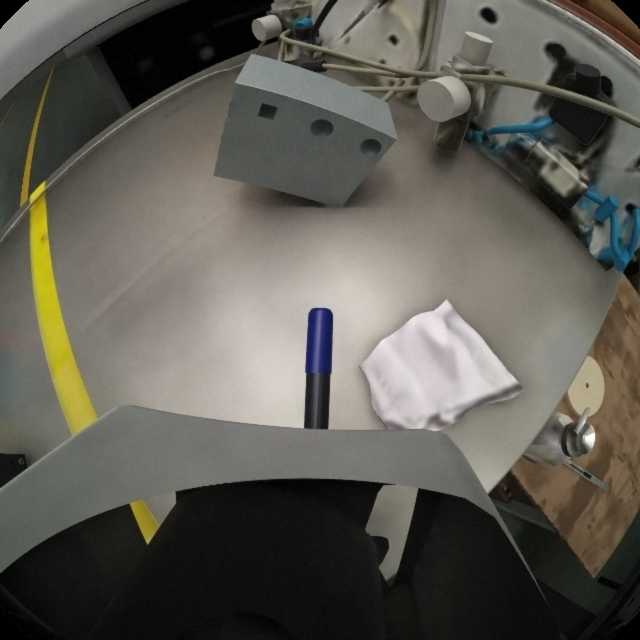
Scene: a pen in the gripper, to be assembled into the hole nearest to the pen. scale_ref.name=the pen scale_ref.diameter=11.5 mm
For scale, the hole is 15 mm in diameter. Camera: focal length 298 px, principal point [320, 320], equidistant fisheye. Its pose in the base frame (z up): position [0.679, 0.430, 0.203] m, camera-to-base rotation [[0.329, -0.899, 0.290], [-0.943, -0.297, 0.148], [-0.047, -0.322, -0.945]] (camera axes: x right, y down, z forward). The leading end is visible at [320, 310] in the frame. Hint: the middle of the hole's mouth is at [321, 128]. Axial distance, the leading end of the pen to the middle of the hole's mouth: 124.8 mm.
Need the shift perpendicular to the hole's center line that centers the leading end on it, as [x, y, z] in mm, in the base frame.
[-0.6, 1.7, 6.9]

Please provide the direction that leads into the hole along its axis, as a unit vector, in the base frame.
[0.95, 0.31, 0.00]

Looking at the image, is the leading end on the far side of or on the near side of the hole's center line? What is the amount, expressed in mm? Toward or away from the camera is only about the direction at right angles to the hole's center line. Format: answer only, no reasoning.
6.8 mm to the far side

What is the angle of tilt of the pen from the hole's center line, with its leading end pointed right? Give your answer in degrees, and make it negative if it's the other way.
+0.9

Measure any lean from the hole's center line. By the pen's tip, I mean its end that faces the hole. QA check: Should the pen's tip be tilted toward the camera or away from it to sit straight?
The tip should be tilted 7.4° away from the camera.

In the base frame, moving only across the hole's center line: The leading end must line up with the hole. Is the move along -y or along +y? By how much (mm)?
1.7 mm +y
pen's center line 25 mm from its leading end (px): [318, 366]
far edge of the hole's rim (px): [321, 137]
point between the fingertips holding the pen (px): [314, 458]
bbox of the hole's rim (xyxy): [310, 119, 333, 137]
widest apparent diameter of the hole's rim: 23 px
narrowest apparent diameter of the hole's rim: 18 px
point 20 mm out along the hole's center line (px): [321, 145]
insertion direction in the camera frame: [0.02, -0.95, 0.32]
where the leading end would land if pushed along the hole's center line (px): [325, 136]
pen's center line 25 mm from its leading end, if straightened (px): [319, 365]
